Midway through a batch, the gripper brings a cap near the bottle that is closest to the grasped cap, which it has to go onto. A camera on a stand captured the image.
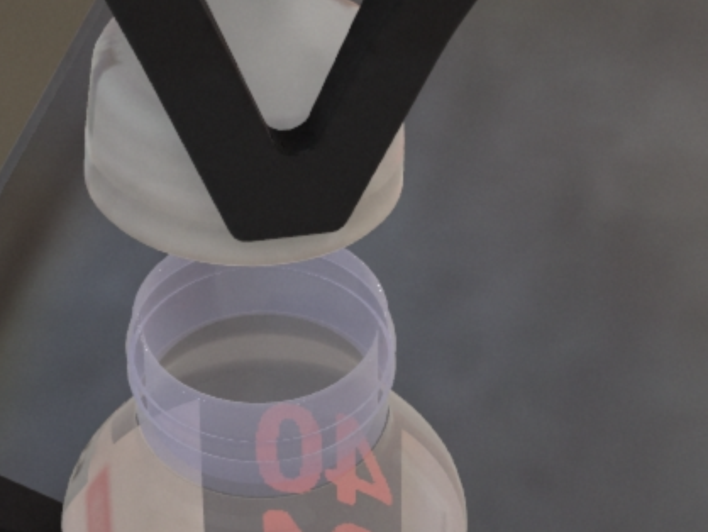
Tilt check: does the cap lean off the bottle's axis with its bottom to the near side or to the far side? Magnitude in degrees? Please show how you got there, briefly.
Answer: If it were straight, the cap would be seen about 46° from end-on
It's seen about 56° from end-on
Its back end leans 56 - 46 = 10° to the far side, so its bottom points to the near side
Answer: 10 degrees to the near side
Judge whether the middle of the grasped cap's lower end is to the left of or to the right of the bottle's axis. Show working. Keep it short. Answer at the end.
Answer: Bottom at (243, 179), bottle at (260, 313)
Gap along the axis ≈ 22.3 mm
Pushed straight on, it lands at (247, 299)
Its miss has a component of 12.5 px left
Scale that way ≈ 7.39 px/mm
Offset = 12.5 / 7.39 = 1.7 mm
Answer: left
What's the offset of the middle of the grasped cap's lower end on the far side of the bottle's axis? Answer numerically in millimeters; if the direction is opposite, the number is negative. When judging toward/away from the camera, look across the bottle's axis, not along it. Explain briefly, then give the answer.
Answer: Bottom at (243, 179), bottle at (260, 313)
Gap along the axis ≈ 22.3 mm
Pushed straight on, it lands at (247, 299)
Its miss has a component of 15.0 px to the far side
Scale that way ≈ 5.28 px/mm
Offset = 15.0 / 5.28 = 2.8 mm
Answer: 2.8
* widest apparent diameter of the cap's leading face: 318 px
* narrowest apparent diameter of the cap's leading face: 176 px
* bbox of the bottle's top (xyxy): [130, 223, 389, 408]
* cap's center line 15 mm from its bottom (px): (246, 83)
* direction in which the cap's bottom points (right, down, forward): [-0.05, 0.81, 0.59]
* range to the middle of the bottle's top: 50.4 cm
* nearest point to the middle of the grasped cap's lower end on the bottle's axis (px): (257, 194)
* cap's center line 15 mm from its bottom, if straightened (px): (241, 95)
